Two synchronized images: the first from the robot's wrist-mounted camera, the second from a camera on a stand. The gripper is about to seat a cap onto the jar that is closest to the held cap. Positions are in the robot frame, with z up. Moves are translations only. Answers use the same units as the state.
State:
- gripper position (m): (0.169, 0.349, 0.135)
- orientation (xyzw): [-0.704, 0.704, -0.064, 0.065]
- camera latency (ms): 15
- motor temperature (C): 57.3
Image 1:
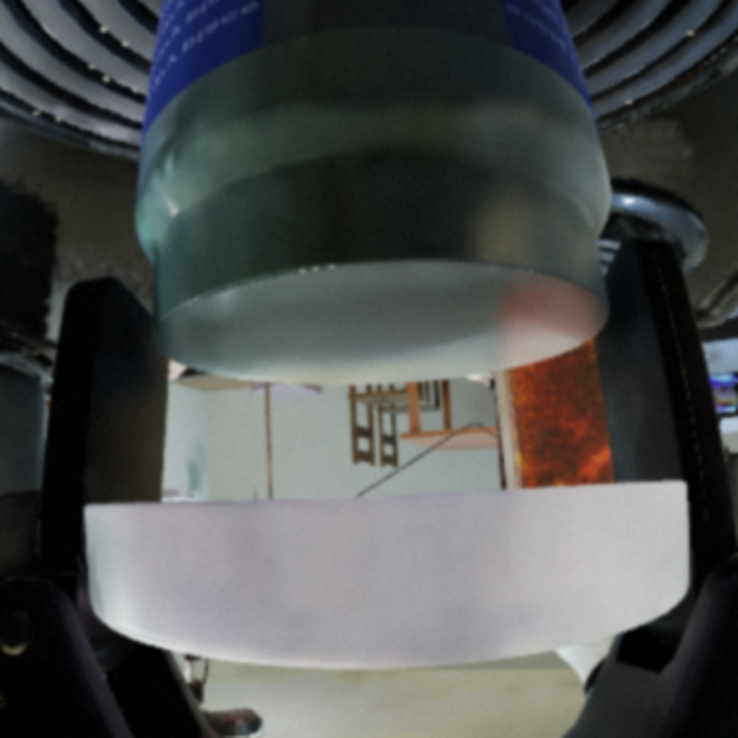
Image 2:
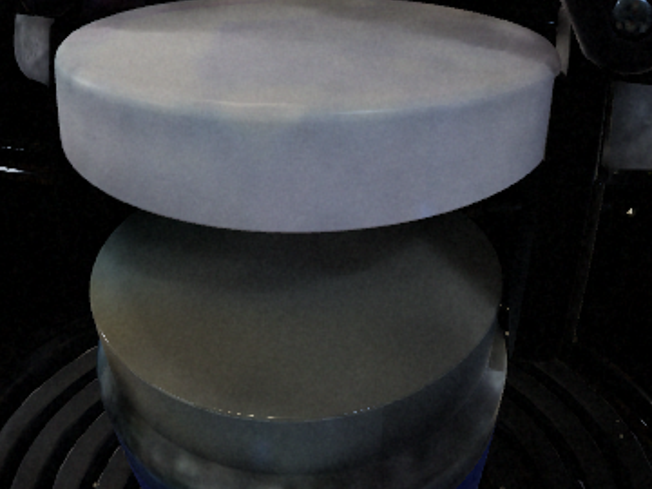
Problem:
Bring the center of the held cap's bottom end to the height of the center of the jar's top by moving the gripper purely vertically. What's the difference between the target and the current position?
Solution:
(0.000, 0.000, -0.020)
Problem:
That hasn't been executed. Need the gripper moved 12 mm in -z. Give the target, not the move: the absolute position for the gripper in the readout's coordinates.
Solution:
(0.169, 0.349, 0.123)
